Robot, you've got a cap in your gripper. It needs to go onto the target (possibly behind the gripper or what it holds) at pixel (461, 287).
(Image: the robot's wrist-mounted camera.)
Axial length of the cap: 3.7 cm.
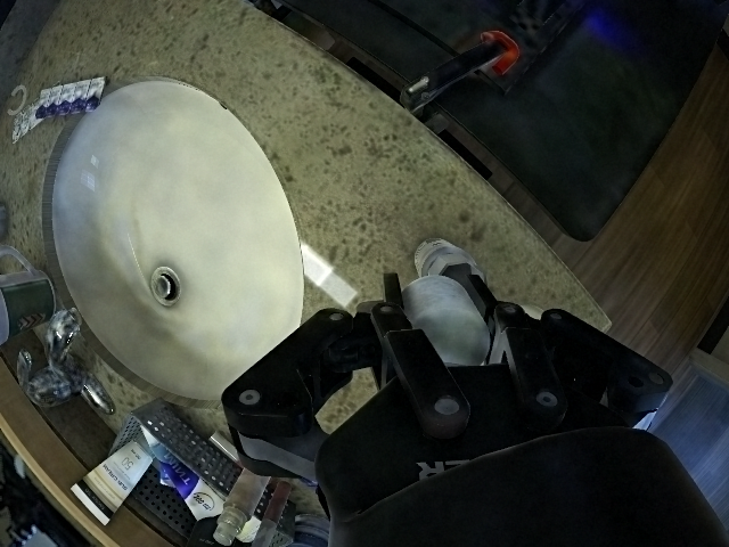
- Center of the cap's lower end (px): (432, 307)
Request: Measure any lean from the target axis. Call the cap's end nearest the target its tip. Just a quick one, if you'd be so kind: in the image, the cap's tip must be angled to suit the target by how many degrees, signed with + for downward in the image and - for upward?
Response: +10°
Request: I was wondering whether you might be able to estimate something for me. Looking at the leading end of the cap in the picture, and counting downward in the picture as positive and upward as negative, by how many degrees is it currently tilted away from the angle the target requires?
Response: -10°
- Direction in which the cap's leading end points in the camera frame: [0.03, -0.33, 0.94]
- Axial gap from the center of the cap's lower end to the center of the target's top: 15.7 mm
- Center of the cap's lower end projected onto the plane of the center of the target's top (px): (429, 299)
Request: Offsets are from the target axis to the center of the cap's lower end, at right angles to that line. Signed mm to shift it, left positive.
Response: -16.2 mm
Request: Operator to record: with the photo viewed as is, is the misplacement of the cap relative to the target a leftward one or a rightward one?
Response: Leftward
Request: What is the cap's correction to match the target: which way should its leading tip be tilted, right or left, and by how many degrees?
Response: Right, 3 degrees
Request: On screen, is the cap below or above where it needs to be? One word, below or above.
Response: below
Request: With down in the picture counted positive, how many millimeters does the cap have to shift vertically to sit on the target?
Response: -6.5 mm
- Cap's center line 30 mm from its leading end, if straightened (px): (440, 328)
